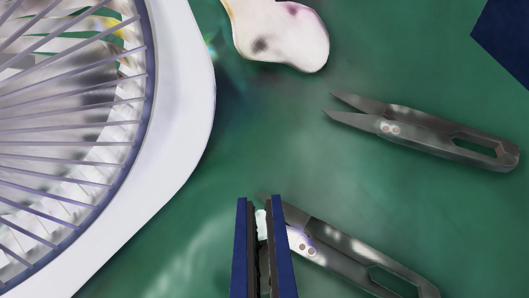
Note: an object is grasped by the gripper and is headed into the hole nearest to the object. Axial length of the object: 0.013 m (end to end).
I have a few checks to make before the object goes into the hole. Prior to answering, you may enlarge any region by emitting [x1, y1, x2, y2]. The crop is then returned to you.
[200, 180, 300, 280]
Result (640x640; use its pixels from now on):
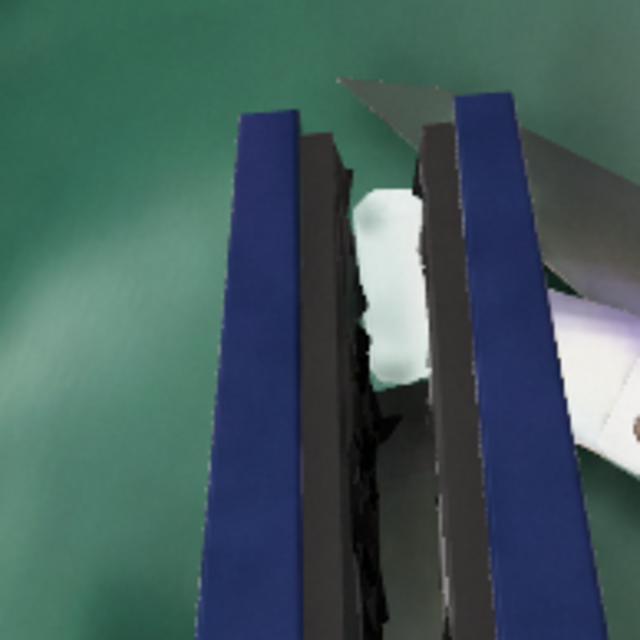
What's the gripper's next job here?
Swing the object's rear end 7° to the left and 13° nearer to the camera, pivoting on its leading end. Move the object 4.1 mm to the left and 2.8 mm further from the camera. Then guide it straight in.
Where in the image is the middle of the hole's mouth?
(361, 439)
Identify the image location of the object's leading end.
(410, 376)
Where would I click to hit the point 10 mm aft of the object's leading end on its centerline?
(395, 237)
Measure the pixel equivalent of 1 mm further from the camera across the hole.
10.4
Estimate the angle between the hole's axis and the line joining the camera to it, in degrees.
47
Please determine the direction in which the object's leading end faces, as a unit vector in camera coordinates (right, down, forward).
[0.09, 0.96, 0.27]
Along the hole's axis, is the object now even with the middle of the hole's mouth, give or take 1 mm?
no
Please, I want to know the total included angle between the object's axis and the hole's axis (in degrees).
15
